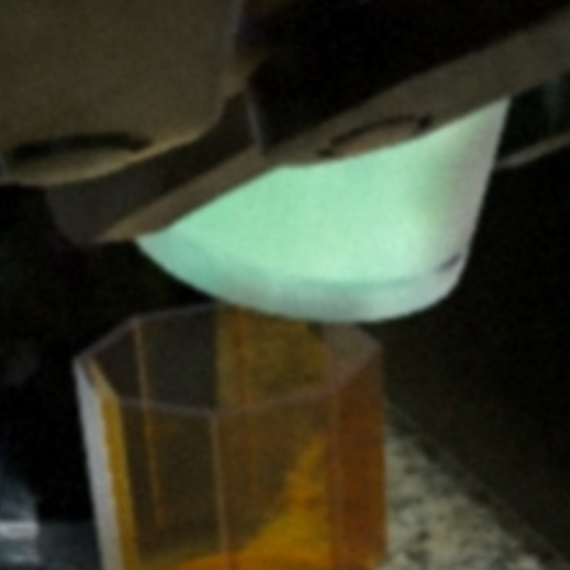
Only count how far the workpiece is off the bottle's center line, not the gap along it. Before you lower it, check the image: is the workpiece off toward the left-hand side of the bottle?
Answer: No
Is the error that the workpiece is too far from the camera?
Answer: Yes
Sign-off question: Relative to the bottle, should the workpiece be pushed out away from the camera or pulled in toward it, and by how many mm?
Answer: In toward the camera, 6 mm
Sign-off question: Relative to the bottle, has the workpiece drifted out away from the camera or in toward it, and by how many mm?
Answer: Out away from the camera, 6 mm
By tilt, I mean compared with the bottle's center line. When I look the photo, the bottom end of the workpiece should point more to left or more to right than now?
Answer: right
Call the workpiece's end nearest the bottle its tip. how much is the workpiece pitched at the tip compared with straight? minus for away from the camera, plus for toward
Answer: -12°
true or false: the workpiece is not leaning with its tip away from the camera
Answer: false
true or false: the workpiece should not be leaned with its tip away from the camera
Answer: true
